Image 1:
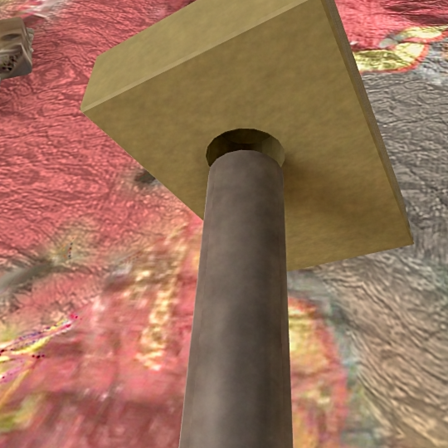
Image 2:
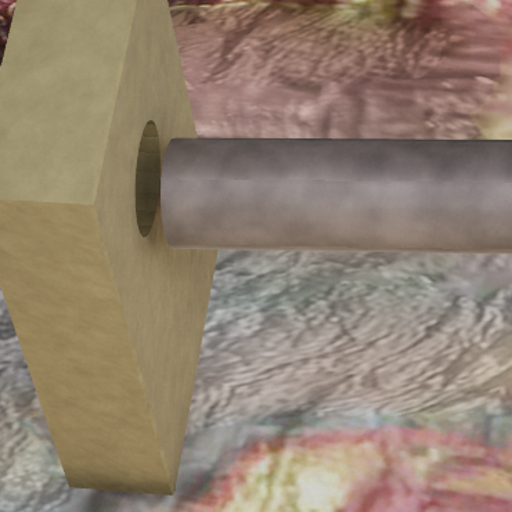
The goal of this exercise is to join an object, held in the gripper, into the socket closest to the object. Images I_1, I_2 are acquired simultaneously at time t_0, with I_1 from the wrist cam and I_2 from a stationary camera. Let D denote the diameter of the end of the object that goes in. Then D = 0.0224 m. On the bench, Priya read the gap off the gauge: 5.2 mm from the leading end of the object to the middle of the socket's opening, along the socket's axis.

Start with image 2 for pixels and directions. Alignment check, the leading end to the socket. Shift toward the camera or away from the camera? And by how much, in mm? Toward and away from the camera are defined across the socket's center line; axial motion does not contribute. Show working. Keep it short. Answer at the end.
Image 2: leading end at (174, 193), socket at (147, 178)
Image 1: leading end at (245, 177), socket at (245, 157)
Let g be the gap along the axis, d the offset away from image 2's camera, and s the offset downward in image 2
s ≈ 2.6 mm
In image 2 it looks 5.4 mm out along the axis: 0.98 g + 0.21 d = 5.4
In image 1 it looks 0.3 mm across the axis (right is positive): 0.89 d - 0.46 s = 0.3
Solving: g = 5.2 mm, d = 1.7 mm
Final answer: 1.7 mm toward
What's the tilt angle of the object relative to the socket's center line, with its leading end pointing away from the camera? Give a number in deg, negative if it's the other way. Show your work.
If it were straight, the object would be seen about 79° from end-on
It's seen about 76° from end-on
Its rear end leans 79 - 76 = 3° toward the camera, so its leading end points away from the camera
Final answer: 3
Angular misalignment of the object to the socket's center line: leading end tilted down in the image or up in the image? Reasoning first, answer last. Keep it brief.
Leading end at (174, 193)
50 mm back along its center line: (420, 195)
If it were straight, that would be at (421, 207)
The difference has a component of 11.8 px up in the image
At about 5.07 px/mm, that's 11.8 / 5.07 = 2.3 mm
Its rear end leans asin(2.3 / 50) = 3° that way, so its leading end points down in the image
Final answer: down
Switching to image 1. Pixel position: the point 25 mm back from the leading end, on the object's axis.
(243, 247)
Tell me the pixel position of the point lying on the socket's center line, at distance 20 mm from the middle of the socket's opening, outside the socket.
(244, 212)
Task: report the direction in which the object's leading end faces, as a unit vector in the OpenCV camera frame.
[0.03, -0.81, 0.59]
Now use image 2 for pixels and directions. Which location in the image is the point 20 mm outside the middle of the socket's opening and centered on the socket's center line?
(246, 184)
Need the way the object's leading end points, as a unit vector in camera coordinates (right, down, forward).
[-0.98, -0.01, 0.21]
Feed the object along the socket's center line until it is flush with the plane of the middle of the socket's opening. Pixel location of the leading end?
(148, 191)
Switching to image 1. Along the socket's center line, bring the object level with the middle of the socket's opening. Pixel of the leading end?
(246, 164)
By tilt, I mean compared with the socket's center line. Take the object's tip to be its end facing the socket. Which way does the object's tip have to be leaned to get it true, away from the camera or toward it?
Toward
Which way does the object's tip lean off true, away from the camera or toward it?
Away
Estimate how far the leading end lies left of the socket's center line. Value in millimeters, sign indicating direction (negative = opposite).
-0.3
